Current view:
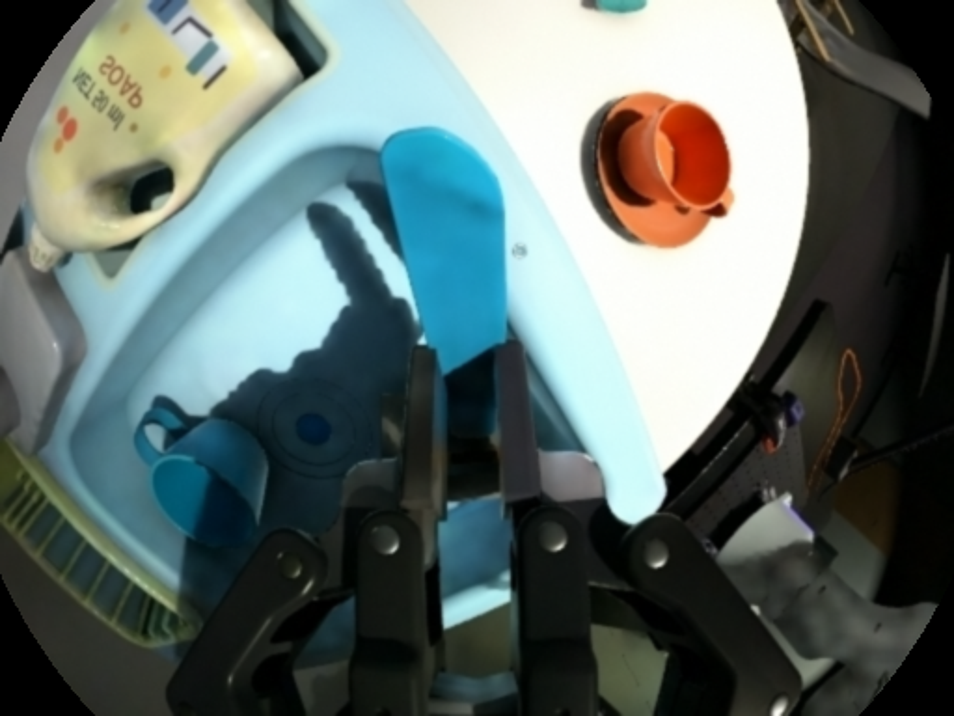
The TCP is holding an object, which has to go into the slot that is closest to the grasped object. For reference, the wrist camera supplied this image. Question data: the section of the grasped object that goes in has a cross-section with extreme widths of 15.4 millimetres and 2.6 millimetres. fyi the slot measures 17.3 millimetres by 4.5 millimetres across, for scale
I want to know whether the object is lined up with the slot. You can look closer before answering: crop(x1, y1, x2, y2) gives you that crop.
crop(360, 300, 550, 490)
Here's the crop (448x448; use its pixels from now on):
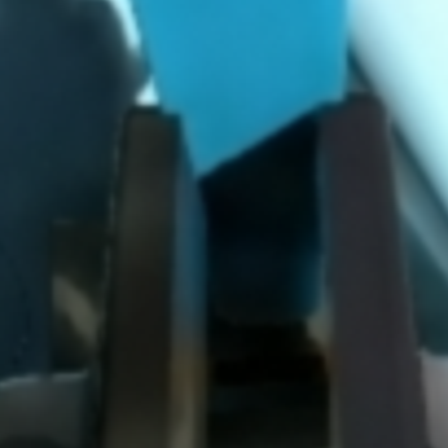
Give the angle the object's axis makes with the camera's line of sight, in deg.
22
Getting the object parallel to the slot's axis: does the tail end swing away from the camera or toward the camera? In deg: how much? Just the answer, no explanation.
9 deg away
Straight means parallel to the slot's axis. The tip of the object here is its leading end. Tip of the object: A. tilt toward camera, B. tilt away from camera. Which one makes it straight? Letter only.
A
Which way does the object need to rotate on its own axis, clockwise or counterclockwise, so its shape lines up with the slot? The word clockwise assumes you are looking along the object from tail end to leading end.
counterclockwise
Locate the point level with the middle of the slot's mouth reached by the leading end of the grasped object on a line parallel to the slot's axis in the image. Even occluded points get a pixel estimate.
(268,324)
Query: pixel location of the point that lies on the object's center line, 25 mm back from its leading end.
(258,244)
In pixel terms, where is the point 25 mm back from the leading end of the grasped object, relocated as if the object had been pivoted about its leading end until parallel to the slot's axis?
(298,228)
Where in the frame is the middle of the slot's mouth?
(270,369)
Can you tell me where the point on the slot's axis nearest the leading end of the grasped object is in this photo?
(272,363)
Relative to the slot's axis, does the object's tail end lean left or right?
left
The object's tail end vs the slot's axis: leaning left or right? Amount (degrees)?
9 deg left
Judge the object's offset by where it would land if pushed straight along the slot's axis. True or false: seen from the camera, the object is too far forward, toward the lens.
False
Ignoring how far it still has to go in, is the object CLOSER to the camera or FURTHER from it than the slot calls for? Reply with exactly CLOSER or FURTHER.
FURTHER
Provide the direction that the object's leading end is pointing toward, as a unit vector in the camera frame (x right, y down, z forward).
[0.05, 0.56, 0.83]
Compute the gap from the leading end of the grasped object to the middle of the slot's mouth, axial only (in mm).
2.4
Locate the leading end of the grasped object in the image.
(270,317)
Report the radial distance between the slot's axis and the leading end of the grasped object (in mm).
7.7
